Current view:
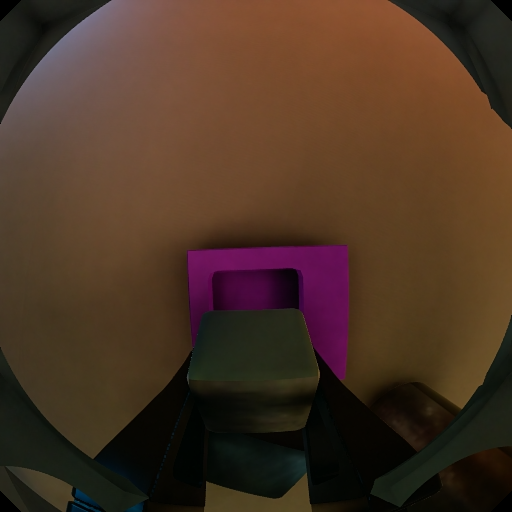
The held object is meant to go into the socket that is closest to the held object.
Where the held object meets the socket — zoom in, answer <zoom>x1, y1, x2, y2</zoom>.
<zoom>120, 190, 380, 450</zoom>
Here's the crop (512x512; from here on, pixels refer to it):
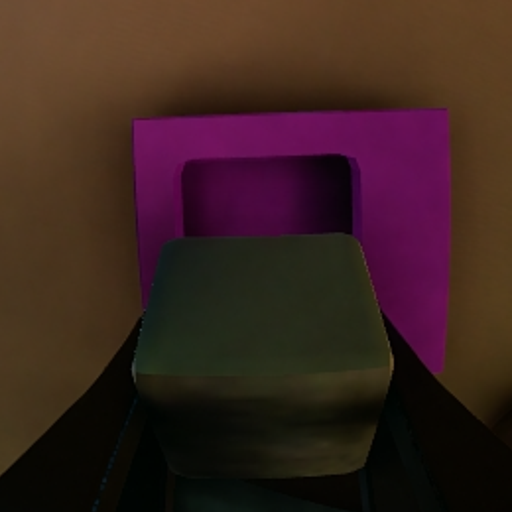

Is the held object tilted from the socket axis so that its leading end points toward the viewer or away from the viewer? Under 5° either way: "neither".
Toward

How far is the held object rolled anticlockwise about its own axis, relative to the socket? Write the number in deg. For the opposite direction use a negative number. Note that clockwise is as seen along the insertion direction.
-0.3

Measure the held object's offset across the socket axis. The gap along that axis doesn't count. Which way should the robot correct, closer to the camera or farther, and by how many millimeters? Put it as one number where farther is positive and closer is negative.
-9.0 mm

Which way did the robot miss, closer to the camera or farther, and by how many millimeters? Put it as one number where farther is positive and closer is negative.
+9.0 mm

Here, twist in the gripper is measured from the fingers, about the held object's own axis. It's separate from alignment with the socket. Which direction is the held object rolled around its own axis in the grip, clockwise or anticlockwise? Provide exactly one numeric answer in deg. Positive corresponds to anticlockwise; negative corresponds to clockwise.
0.7

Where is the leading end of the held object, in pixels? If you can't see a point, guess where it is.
(262, 300)

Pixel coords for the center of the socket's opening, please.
(269, 250)

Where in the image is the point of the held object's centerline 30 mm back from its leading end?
(265, 416)

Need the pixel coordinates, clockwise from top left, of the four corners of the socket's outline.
(171, 159), (360, 152), (361, 329), (183, 336)

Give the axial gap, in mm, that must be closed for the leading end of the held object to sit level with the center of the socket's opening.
Can't tell exactly from nearly end-on: about 2 to 14 mm. A look from the side would help.

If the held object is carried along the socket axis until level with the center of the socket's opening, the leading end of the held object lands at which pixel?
(262, 286)

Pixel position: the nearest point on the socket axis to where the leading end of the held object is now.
(270, 261)
